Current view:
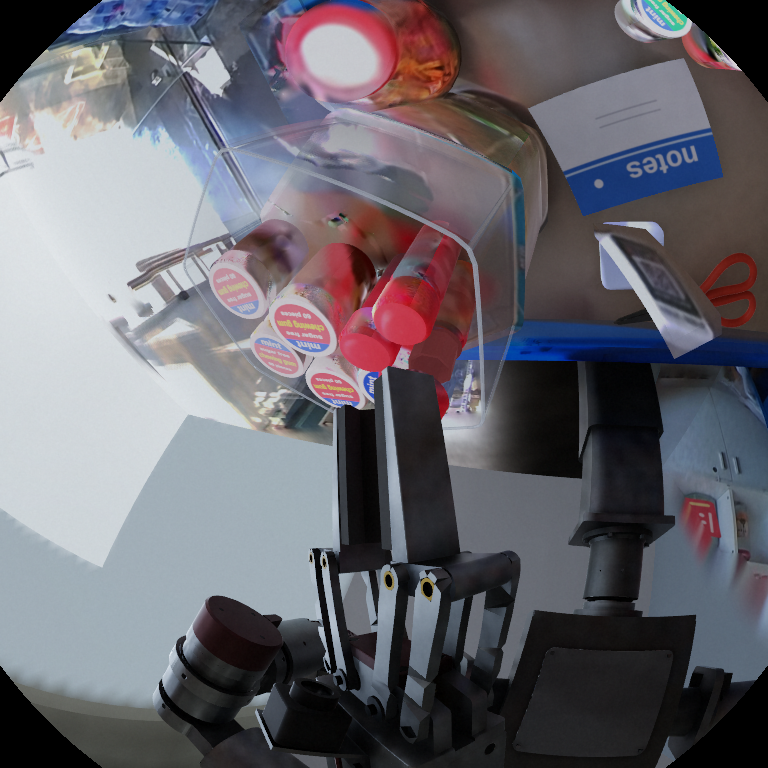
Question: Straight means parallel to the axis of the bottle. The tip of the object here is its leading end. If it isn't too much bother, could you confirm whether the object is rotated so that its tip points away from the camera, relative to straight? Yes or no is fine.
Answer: Yes
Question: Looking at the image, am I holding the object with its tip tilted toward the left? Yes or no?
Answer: No
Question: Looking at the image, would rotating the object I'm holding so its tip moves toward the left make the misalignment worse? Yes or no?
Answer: No
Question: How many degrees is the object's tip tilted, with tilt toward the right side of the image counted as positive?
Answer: 11°
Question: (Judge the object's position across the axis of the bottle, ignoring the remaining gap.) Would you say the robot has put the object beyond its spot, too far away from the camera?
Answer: No
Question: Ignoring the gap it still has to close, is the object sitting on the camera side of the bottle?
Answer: Yes
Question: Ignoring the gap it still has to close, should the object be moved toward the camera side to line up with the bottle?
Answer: No
